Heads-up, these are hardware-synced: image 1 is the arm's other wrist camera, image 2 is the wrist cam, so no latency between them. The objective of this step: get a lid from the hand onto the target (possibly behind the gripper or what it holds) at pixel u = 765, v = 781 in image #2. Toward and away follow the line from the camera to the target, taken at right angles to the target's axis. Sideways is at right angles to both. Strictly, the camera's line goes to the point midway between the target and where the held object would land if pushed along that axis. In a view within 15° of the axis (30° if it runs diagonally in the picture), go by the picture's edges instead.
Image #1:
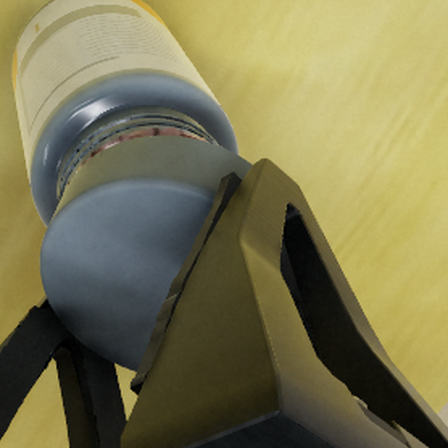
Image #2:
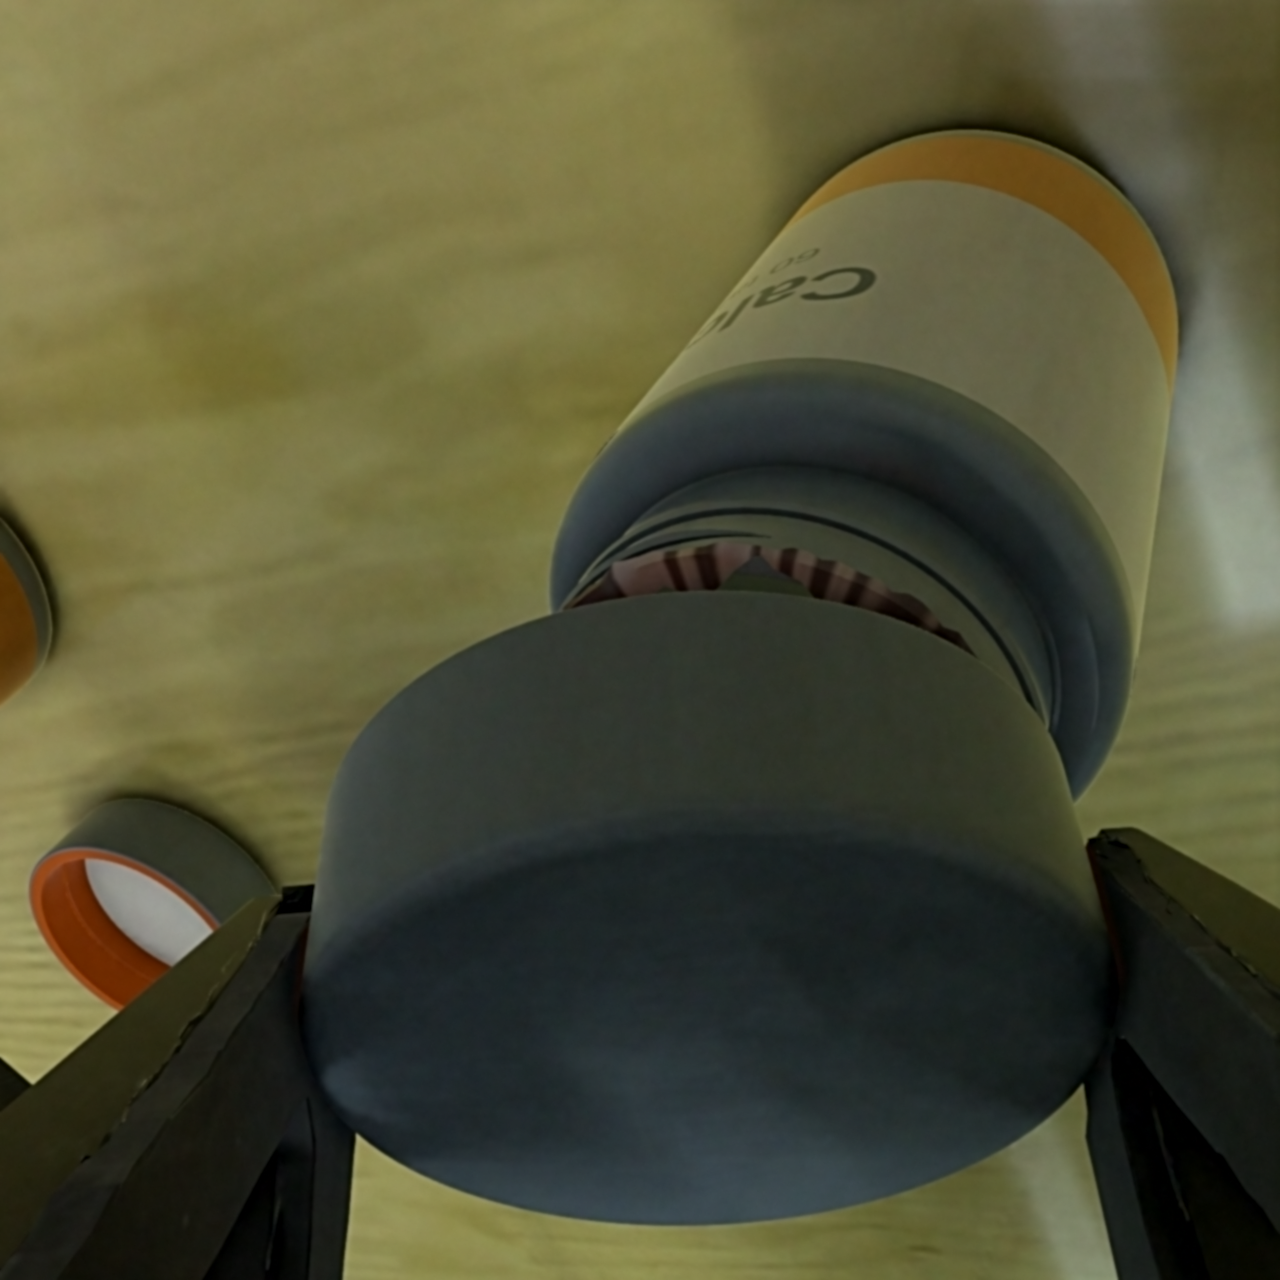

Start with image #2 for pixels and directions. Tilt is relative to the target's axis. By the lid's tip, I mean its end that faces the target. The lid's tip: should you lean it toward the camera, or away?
away

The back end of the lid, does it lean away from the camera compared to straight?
Yes

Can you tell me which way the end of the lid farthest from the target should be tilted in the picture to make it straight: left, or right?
Left

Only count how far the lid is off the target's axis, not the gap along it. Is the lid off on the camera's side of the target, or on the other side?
the camera's side

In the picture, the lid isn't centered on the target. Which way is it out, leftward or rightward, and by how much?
Leftward, 2 mm
